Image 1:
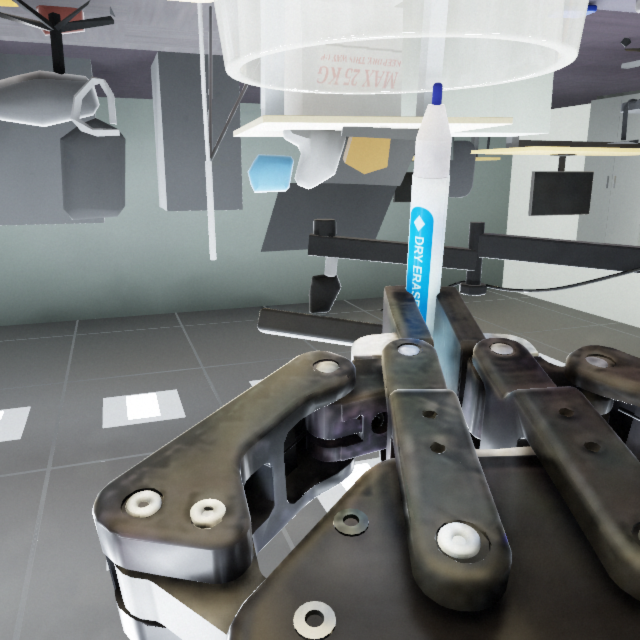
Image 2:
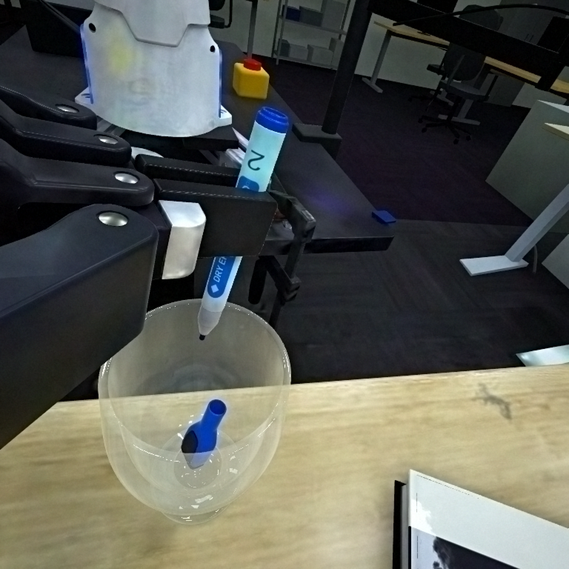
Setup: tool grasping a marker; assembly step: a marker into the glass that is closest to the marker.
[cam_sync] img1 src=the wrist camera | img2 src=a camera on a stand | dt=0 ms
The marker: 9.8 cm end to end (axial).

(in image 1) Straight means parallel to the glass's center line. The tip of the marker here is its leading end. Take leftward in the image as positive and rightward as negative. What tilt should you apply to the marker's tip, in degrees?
2°
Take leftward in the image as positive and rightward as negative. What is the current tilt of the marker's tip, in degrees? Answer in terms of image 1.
-2°
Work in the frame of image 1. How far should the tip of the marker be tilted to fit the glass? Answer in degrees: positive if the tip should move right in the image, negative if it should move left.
-2°
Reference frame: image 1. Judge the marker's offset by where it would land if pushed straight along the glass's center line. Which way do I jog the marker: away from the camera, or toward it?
toward
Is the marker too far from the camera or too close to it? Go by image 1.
Too far from the camera, by 5.9 mm.
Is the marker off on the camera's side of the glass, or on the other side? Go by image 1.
the other side
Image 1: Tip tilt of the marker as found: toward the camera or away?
As found, the tip is tilted 11° toward the camera.
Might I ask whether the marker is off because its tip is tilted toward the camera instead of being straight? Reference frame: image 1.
Yes
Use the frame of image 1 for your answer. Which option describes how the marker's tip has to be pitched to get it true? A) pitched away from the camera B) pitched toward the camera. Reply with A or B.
A
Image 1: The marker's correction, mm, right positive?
-10.2 mm
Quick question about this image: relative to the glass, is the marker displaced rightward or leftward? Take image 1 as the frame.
It's displaced rightward.
